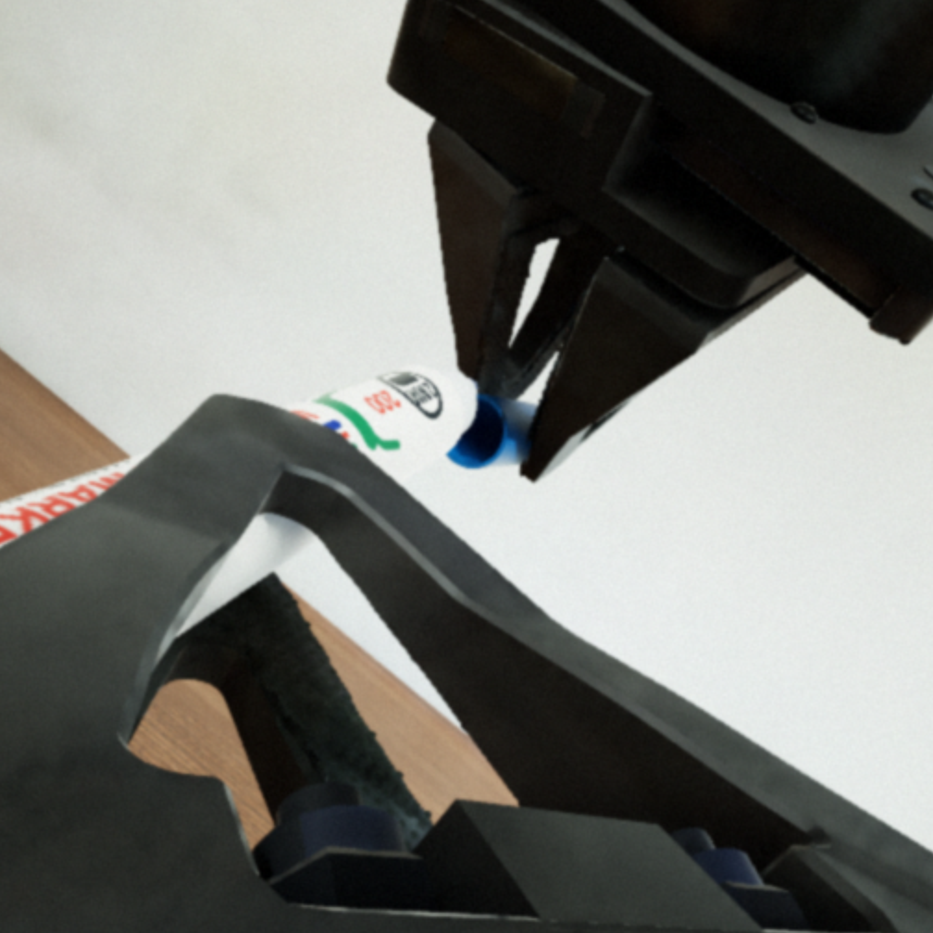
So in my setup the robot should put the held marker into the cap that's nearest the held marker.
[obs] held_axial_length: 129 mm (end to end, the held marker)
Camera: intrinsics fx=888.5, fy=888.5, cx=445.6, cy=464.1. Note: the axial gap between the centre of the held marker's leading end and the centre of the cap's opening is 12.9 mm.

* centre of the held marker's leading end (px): (472, 386)
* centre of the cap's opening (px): (472, 431)
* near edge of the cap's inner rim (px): (503, 434)
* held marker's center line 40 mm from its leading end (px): (387, 428)
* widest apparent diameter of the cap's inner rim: 67 px
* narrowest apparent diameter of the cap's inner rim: 62 px
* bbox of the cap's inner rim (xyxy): [441, 398, 503, 464]
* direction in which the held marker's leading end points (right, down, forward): [0.34, -0.23, 0.91]
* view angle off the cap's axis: 21°
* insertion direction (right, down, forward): [0.39, -0.02, 0.92]
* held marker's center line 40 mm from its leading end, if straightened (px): (372, 369)
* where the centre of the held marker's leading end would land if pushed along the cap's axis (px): (495, 390)
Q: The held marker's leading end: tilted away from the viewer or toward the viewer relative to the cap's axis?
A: away
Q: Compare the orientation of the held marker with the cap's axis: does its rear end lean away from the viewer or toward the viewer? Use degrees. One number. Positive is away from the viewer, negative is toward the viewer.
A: -4
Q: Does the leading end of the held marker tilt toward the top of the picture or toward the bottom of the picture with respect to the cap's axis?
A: up
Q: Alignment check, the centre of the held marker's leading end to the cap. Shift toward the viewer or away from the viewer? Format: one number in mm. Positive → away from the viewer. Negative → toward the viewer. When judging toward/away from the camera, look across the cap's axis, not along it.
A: 4.2
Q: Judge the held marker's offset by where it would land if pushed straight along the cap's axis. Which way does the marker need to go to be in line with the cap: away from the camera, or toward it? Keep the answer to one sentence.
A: It needs to go away from the camera.
